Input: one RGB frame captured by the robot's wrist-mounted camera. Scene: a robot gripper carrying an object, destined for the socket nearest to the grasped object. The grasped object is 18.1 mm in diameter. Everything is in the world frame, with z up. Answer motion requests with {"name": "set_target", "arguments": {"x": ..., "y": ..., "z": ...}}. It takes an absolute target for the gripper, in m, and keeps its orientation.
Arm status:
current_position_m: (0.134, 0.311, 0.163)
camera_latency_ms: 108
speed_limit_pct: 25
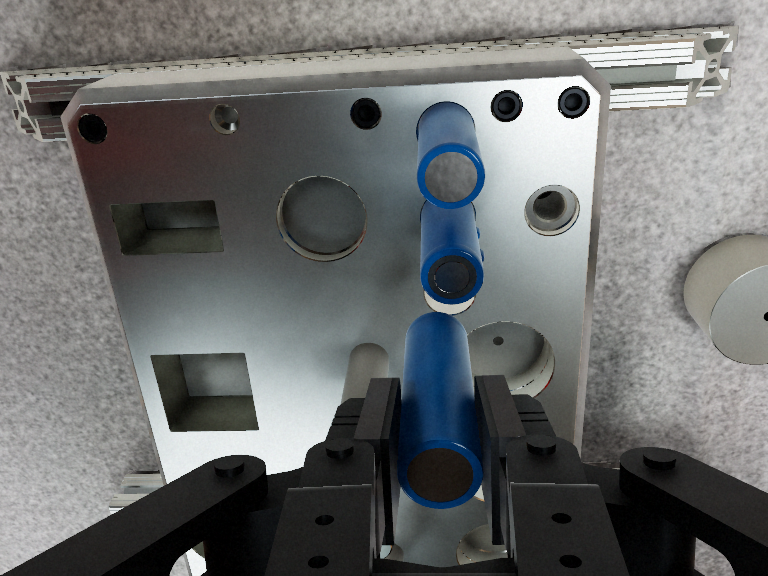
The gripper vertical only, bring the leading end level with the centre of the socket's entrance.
{"name": "set_target", "arguments": {"x": 0.134, "y": 0.311, "z": 0.114}}
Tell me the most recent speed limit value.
25%
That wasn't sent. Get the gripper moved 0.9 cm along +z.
{"name": "set_target", "arguments": {"x": 0.134, "y": 0.311, "z": 0.172}}
